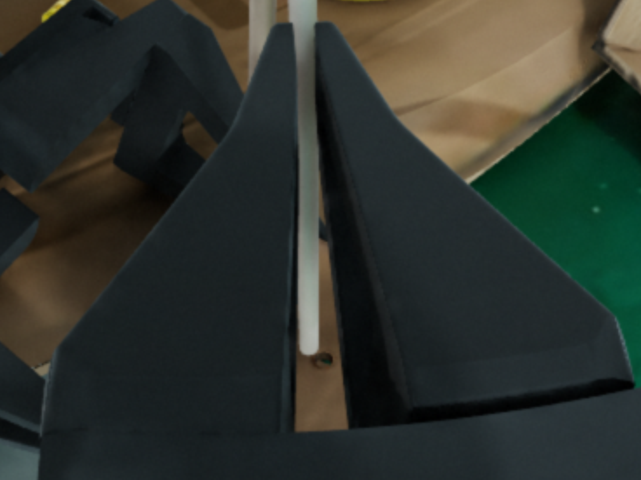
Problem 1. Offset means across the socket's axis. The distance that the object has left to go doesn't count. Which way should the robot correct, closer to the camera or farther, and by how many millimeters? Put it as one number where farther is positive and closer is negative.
-1.7 mm
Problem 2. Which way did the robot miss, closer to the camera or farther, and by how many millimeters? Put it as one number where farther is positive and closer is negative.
+1.7 mm
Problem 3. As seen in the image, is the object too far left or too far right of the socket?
Too far left
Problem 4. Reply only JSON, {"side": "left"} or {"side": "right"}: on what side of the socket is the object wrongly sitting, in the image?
{"side": "left"}
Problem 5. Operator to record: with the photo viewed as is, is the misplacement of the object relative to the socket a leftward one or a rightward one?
Leftward
